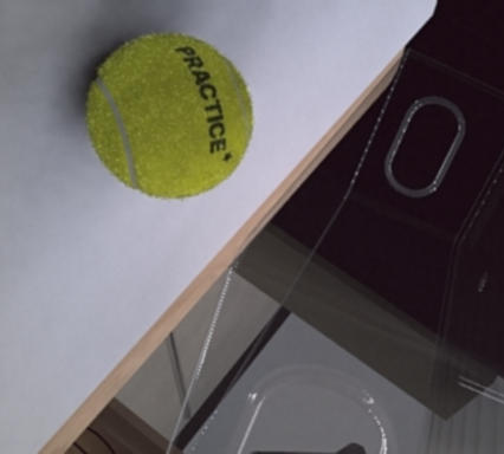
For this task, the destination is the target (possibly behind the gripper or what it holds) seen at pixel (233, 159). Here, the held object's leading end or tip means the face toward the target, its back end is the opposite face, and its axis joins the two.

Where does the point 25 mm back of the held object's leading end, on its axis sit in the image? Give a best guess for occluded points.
x=376, y=235

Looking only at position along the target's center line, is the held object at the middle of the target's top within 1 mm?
No

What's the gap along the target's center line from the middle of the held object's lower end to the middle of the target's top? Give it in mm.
37.9 mm

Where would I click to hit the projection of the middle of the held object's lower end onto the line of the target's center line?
x=311, y=210

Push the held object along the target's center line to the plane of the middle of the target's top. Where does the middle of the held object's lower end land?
x=244, y=160

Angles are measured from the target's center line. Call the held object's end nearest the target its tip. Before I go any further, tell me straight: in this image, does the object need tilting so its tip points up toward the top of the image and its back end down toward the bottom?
Yes

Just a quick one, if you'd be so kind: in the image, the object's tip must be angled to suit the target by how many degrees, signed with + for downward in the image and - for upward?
-9°

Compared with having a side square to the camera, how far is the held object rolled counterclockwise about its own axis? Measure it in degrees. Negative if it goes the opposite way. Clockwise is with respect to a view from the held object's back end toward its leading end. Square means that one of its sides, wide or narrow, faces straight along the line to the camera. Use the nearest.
27

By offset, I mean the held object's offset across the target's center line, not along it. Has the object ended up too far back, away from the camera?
Yes

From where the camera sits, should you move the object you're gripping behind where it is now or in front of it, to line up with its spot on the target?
In front

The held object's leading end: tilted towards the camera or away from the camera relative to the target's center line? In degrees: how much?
8° towards

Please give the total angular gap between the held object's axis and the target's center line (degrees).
12
